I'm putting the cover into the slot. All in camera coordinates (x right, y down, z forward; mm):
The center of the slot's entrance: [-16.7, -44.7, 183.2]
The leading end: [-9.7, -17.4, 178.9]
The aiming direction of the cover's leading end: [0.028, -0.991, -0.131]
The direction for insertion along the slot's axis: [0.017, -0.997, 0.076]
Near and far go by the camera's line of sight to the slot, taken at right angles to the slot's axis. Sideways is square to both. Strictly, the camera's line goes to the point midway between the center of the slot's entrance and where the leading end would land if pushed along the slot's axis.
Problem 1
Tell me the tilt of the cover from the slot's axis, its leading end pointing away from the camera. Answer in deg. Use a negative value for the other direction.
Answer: -11.9

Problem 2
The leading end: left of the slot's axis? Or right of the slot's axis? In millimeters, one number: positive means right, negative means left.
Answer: 7.2

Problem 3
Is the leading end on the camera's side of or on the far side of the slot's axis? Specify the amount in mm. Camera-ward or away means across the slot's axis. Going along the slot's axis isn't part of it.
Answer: 2.8 mm to the camera's side
